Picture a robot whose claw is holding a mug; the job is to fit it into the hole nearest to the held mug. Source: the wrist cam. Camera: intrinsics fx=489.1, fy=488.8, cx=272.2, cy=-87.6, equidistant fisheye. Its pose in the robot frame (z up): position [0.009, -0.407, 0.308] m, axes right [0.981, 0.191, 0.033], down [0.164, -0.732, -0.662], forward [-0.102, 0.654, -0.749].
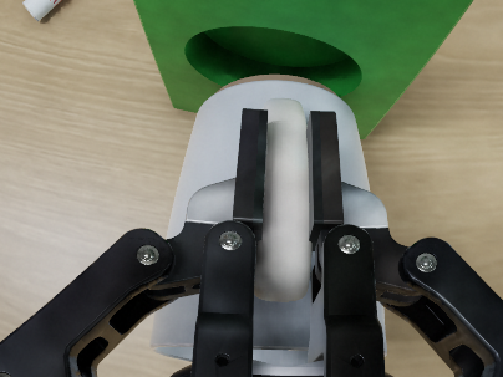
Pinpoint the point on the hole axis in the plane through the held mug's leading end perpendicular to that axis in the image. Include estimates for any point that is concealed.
(267, 94)
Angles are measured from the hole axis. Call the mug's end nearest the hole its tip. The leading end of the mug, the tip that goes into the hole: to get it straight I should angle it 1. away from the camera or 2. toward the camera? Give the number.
2
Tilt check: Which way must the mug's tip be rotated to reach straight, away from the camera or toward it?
The tip must be rotated 17° toward the camera.
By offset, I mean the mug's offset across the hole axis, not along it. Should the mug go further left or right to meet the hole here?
left
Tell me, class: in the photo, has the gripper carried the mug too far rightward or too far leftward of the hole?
It has carried it too far rightward.
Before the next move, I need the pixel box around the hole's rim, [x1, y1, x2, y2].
[185, 26, 361, 102]
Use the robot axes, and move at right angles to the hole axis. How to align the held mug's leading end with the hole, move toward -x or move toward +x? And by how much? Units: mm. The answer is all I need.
-x, 5.0 mm
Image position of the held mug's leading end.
(276, 116)
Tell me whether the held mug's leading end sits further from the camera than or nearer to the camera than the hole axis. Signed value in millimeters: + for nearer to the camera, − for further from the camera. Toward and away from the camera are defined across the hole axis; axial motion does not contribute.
-30.9
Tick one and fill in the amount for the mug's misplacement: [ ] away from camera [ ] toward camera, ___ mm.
Away from camera, 30.9 mm
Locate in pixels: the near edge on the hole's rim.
(277, 29)
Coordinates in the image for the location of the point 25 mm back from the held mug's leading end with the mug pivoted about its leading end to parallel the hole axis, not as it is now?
(268, 162)
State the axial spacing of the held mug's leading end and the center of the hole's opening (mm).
12.2 mm
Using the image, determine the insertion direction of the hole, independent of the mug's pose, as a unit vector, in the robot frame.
[-0.03, 1.00, 0.00]
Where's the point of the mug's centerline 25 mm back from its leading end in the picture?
(275, 157)
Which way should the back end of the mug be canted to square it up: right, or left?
It should be canted left.
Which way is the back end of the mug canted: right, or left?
It's canted right.
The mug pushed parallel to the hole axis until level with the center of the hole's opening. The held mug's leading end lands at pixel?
(279, 94)
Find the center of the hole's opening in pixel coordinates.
(272, 70)
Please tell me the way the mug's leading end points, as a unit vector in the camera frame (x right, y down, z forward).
[0.03, -0.53, 0.85]
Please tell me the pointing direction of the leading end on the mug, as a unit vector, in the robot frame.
[-0.15, 0.95, -0.29]
